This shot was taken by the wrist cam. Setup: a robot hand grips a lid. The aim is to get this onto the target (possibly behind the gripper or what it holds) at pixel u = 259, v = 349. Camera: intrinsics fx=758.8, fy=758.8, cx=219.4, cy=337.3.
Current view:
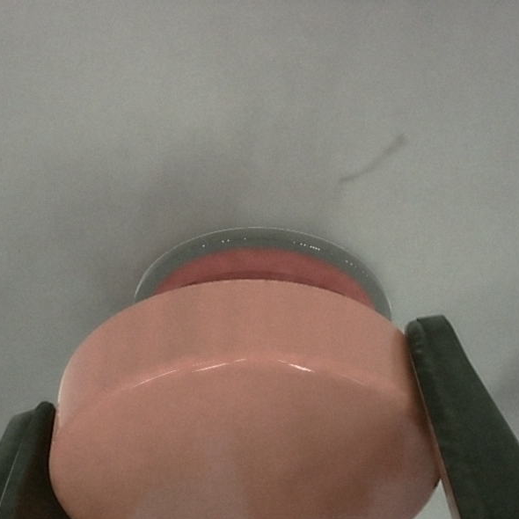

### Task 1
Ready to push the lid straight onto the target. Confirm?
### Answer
No. Tilt the lid's rear end 5° to the left and 7° further from the camera, pivoting on its leading end. Move the lid 2 mm to the right and 27 mm further from the camera. Then guide it straight on.
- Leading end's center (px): [243, 413]
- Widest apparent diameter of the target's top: 235 px
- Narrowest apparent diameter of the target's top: 139 px
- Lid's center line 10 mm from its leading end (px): [245, 468]
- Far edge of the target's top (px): [254, 410]
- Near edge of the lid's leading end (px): [248, 278]
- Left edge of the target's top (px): [142, 341]
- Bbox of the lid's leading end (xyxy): [59, 279, 427, 508]
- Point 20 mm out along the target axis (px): [254, 433]
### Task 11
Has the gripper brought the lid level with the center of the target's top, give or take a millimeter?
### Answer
No
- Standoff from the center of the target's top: 32 mm
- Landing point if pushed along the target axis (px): [254, 258]
